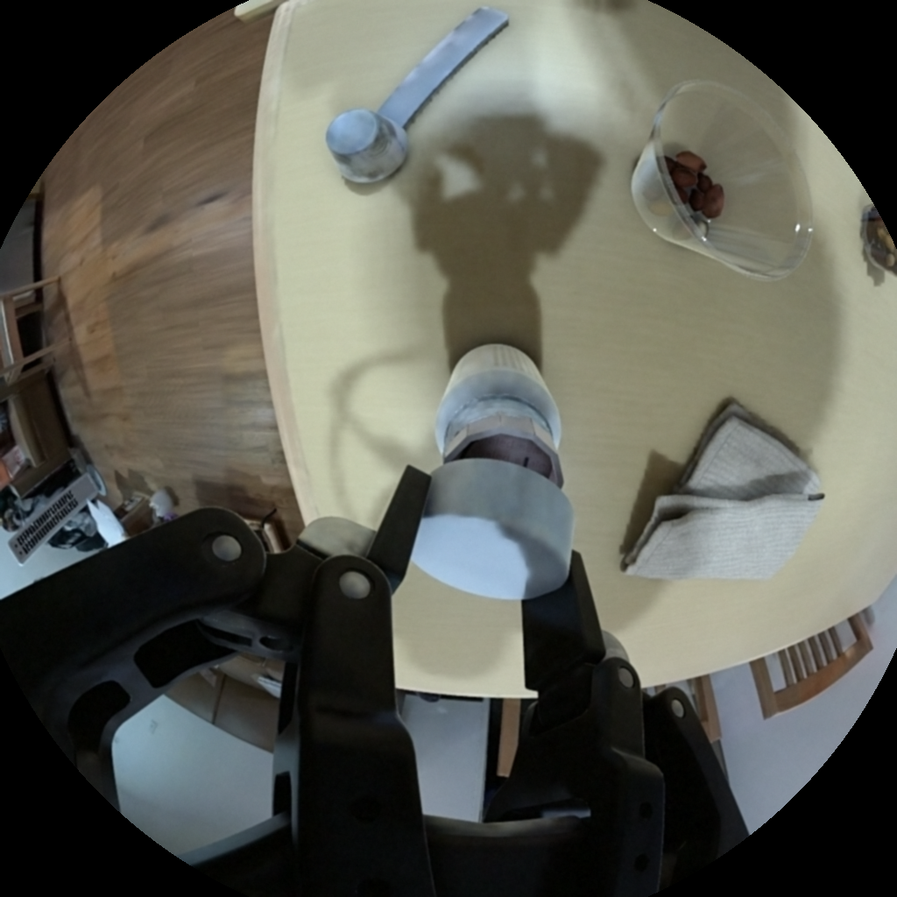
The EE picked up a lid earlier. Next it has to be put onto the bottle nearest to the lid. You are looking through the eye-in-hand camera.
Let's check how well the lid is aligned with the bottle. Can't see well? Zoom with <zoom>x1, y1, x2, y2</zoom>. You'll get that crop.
<zoom>360, 360, 640, 640</zoom>
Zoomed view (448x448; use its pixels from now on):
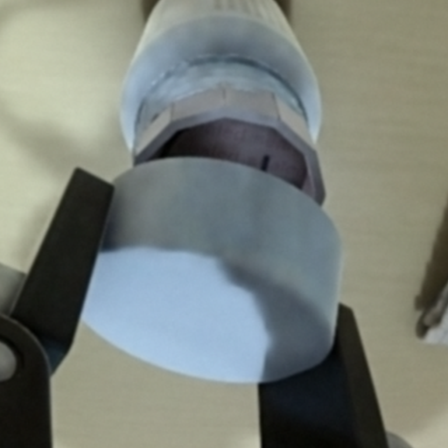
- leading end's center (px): [216, 245]
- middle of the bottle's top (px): [227, 199]
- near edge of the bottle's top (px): [224, 106]
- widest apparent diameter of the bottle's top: 199 px
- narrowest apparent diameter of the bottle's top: 165 px
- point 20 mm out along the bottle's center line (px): [229, 268]
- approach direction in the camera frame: [0.11, -0.47, 0.88]
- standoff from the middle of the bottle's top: 11 mm
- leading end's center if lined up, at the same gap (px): [228, 235]
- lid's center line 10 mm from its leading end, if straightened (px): [216, 284]
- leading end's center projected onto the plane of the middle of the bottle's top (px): [216, 209]

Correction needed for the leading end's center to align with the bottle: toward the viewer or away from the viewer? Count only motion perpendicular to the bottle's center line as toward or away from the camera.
toward

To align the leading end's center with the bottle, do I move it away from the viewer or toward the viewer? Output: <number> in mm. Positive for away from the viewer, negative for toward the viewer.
-2

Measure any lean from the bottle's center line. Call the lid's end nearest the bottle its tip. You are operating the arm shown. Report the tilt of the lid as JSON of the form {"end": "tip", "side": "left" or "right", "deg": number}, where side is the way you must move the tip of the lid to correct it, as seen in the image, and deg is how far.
{"end": "tip", "side": "left", "deg": 13}

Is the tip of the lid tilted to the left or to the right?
The tip is tilted to the right.

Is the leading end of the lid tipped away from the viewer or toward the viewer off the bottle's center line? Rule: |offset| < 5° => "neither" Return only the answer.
toward
